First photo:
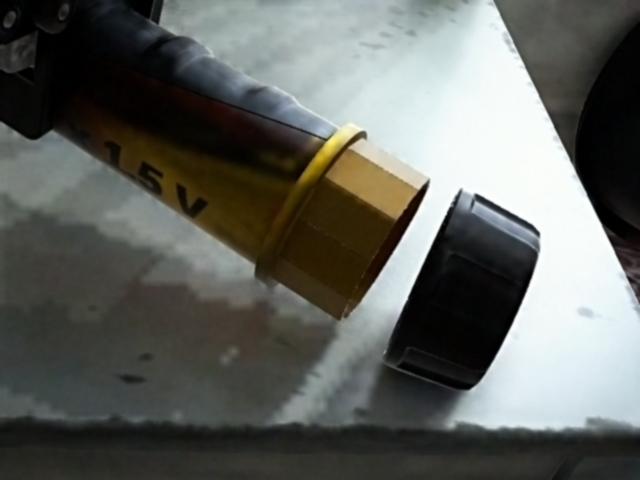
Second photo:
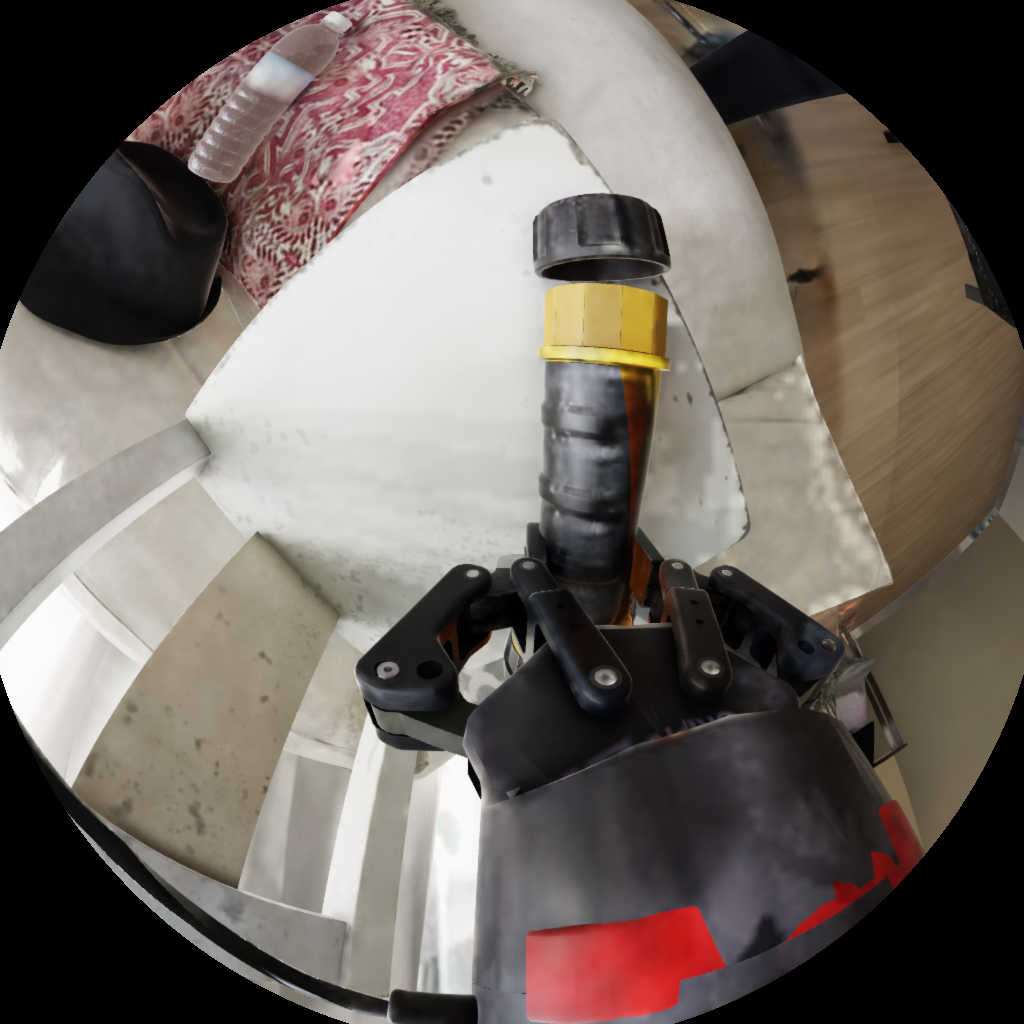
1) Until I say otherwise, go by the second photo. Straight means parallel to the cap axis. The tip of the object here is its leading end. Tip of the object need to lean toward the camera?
Yes

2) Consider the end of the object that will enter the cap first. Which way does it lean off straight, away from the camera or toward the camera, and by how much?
Away from the camera, 5°

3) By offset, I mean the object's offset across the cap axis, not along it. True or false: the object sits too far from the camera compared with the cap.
False

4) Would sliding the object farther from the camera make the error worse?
No

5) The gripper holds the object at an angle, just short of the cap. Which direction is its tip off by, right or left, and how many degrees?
Right, 6 degrees

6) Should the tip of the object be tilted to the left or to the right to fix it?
The tip should be tilted to the left.

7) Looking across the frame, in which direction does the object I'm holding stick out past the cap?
To the right.

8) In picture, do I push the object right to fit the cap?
No

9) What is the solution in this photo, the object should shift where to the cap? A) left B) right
A
